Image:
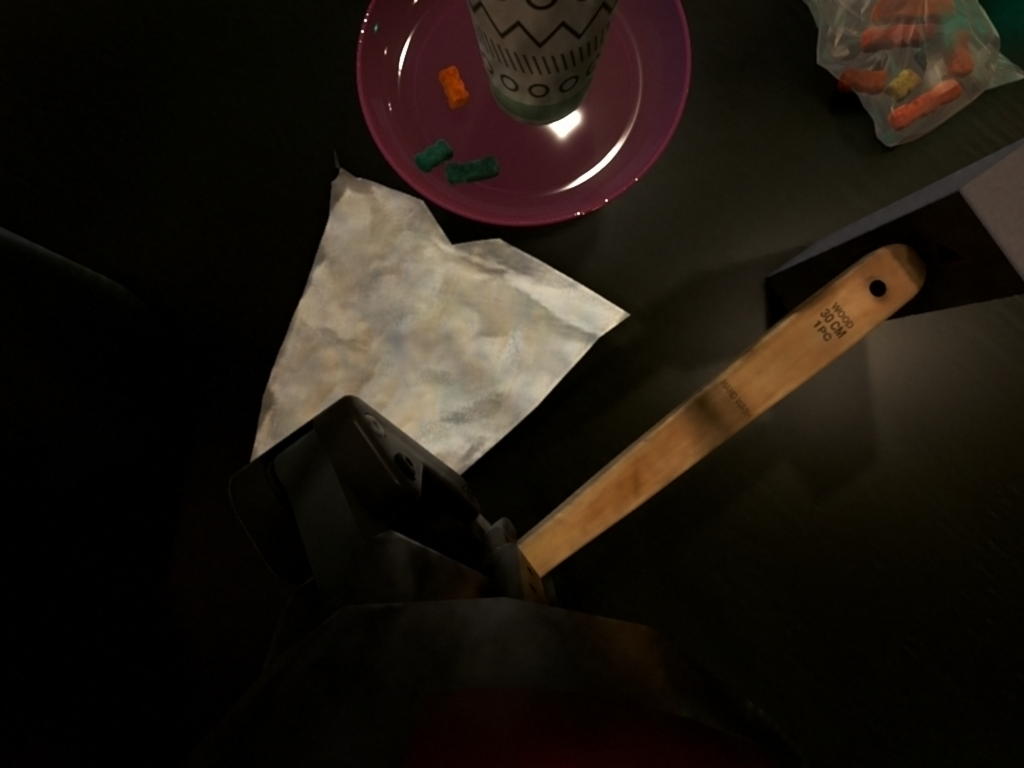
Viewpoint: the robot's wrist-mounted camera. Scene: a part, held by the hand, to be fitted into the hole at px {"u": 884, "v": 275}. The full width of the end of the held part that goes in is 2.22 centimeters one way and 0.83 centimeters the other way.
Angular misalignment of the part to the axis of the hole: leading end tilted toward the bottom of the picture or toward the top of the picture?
Up
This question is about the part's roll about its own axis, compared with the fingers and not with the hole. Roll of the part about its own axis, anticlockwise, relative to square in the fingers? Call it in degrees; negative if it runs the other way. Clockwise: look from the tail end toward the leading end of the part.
-1
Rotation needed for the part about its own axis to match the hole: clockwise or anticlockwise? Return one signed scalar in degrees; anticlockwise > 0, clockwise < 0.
-1
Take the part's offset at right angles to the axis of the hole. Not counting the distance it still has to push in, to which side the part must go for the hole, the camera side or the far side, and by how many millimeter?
To the far side, 19.6 mm.
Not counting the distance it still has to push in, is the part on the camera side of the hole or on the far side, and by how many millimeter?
On the camera side, 19.6 mm.
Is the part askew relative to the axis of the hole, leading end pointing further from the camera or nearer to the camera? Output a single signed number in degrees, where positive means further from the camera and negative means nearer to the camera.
4
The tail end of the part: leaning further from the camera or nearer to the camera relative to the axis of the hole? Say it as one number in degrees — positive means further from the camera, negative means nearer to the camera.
-4
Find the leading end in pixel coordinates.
(911, 257)
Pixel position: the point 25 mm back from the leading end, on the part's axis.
(863, 296)
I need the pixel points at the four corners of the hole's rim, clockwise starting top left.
(854, 254), (878, 244), (917, 298), (890, 304)
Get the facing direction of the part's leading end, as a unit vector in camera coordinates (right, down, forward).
[0.80, -0.60, 0.09]
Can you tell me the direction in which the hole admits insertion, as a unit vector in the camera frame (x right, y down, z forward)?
[0.82, -0.57, 0.01]
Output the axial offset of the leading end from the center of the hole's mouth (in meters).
0.0035
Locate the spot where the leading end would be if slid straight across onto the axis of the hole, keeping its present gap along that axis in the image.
(878, 280)
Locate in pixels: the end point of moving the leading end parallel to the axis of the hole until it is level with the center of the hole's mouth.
(918, 252)
